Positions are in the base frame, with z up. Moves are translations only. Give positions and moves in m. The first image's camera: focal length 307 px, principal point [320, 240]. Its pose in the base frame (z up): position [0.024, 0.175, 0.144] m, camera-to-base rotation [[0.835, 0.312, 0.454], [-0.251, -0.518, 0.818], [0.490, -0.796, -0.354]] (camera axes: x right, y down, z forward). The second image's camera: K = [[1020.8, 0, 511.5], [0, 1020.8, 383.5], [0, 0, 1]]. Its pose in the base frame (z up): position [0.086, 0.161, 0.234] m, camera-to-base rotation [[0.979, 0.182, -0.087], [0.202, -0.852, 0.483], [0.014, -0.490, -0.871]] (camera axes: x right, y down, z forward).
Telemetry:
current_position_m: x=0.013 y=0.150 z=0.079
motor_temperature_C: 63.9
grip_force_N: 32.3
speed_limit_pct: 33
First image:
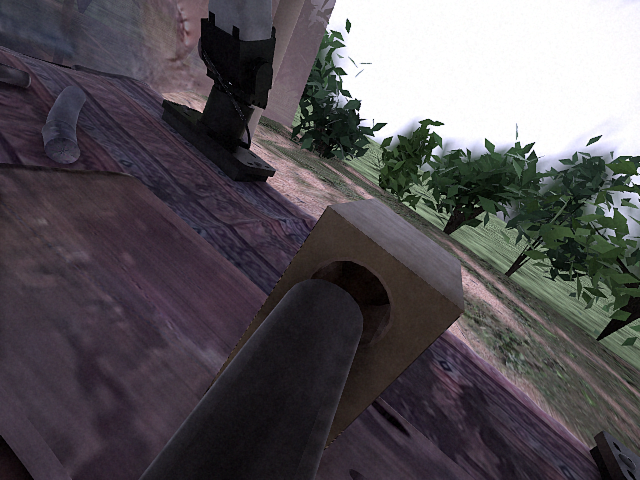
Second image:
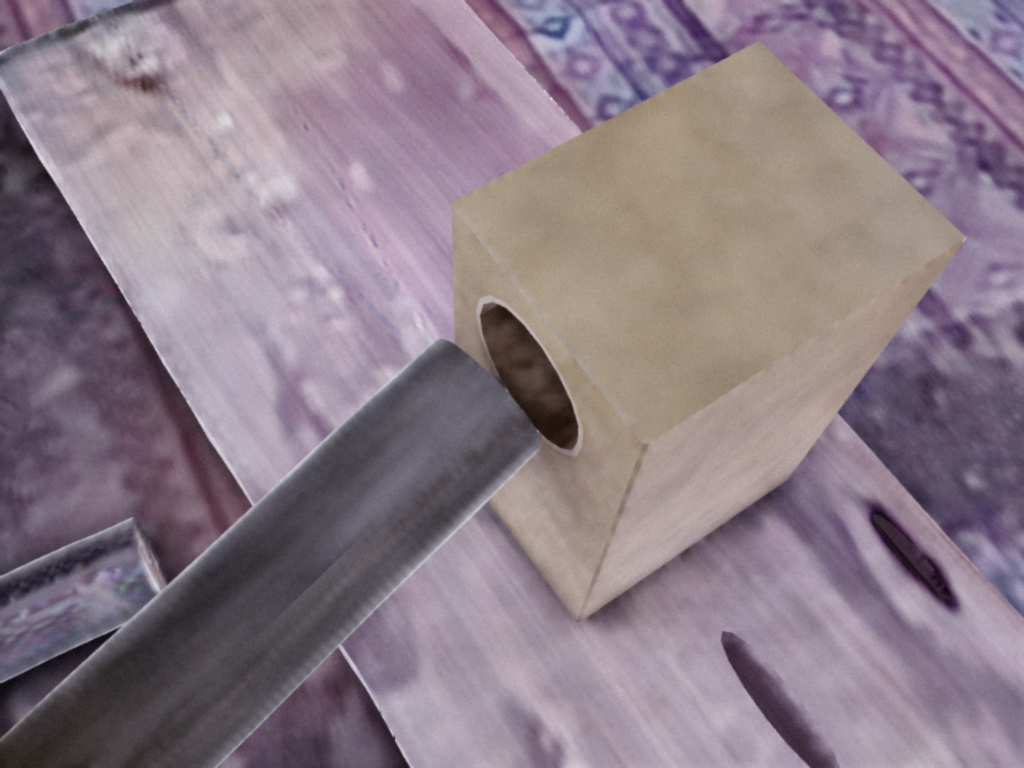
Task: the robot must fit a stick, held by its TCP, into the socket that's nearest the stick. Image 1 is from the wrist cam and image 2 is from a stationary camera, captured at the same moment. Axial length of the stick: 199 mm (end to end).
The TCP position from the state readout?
x=0.013 y=0.150 z=0.079
